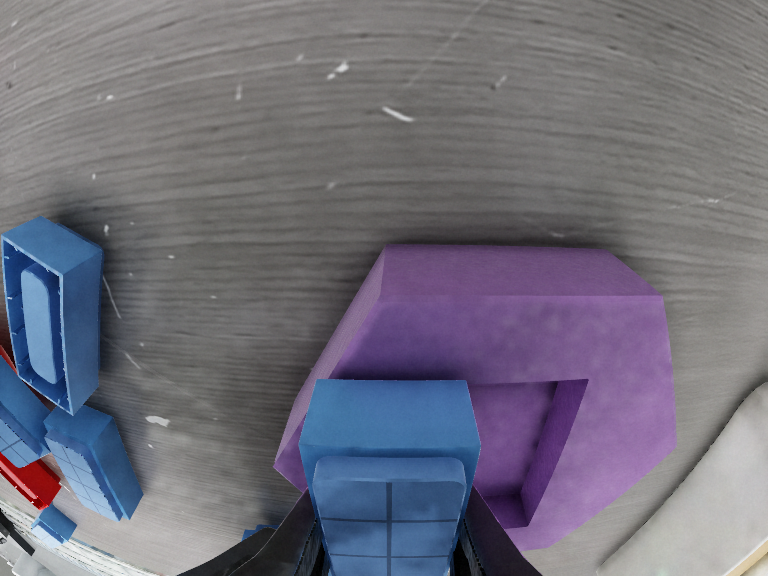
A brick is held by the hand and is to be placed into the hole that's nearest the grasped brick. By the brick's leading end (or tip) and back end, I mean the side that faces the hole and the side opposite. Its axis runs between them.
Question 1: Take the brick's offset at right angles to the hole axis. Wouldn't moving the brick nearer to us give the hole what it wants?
No

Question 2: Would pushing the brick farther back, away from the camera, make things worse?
No

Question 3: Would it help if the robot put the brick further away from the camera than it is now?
Yes

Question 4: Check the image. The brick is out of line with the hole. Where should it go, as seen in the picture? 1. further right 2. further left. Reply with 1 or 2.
1

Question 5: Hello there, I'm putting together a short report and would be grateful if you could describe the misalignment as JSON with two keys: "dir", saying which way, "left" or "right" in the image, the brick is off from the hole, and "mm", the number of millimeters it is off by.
{"dir": "left", "mm": 28.5}

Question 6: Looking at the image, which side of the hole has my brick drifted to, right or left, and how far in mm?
Left, 28.5 mm
